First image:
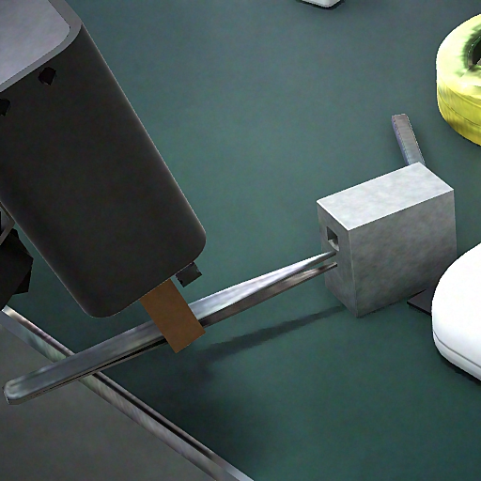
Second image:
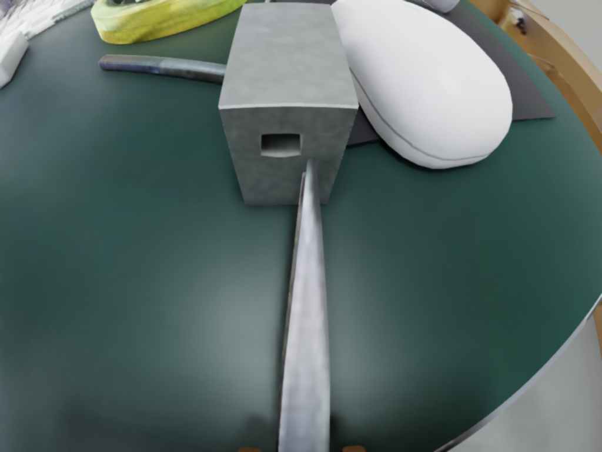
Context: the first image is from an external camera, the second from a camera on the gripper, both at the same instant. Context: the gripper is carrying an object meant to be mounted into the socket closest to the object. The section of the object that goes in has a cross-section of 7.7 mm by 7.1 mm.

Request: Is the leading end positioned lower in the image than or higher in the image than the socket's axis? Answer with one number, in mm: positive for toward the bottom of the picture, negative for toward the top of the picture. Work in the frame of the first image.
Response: 7
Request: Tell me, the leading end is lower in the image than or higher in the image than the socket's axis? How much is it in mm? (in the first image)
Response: 7 mm lower
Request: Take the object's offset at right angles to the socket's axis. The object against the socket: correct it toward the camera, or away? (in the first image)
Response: away
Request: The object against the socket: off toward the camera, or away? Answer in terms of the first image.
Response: toward the camera
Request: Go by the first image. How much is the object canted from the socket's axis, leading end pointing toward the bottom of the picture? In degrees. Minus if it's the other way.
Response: -1
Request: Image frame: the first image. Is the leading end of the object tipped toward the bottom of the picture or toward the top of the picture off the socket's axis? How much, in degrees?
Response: 1° up
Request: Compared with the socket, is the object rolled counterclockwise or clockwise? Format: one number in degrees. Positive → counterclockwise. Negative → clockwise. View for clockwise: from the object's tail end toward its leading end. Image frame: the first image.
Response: -6
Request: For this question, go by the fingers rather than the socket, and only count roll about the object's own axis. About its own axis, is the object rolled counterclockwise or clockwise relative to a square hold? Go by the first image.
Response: Clockwise
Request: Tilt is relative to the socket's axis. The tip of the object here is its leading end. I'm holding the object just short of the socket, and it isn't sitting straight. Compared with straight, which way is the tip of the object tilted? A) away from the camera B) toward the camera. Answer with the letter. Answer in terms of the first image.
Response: B
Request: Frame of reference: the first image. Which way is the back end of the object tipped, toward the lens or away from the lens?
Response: Away from the lens
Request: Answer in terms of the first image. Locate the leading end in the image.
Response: (335, 258)
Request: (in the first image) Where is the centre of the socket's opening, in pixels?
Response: (332, 239)
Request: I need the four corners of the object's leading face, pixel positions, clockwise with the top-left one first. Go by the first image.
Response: (333, 249), (336, 252), (338, 266), (335, 263)
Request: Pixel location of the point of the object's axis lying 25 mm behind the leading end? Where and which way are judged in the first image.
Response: (275, 283)
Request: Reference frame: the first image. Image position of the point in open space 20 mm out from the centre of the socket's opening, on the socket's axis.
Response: (285, 257)
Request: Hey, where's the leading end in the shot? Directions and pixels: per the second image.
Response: (308, 167)
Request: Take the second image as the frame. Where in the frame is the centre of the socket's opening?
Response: (280, 146)
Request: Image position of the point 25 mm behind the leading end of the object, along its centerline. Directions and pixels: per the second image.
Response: (306, 287)
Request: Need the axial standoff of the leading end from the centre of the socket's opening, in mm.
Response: 2
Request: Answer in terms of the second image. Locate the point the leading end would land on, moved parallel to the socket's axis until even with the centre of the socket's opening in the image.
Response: (308, 157)
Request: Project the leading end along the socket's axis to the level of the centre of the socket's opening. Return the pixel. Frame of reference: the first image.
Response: (341, 255)
